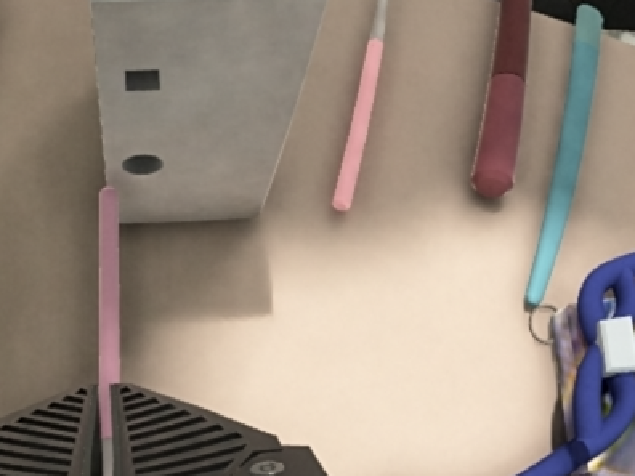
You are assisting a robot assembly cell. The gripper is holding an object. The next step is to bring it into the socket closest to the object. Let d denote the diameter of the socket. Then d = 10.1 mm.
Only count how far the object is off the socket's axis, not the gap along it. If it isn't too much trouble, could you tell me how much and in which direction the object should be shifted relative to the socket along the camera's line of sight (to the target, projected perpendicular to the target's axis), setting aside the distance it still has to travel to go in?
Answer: 8.1 mm toward the camera

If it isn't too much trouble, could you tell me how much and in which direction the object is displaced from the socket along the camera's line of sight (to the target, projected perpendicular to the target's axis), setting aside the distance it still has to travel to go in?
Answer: 8.1 mm away from the camera

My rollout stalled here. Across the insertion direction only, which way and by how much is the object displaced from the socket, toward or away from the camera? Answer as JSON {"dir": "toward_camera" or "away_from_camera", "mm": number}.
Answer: {"dir": "away_from_camera", "mm": 8.1}

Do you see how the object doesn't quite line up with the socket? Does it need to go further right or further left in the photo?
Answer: It needs to go further right.

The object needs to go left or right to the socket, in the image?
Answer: Right
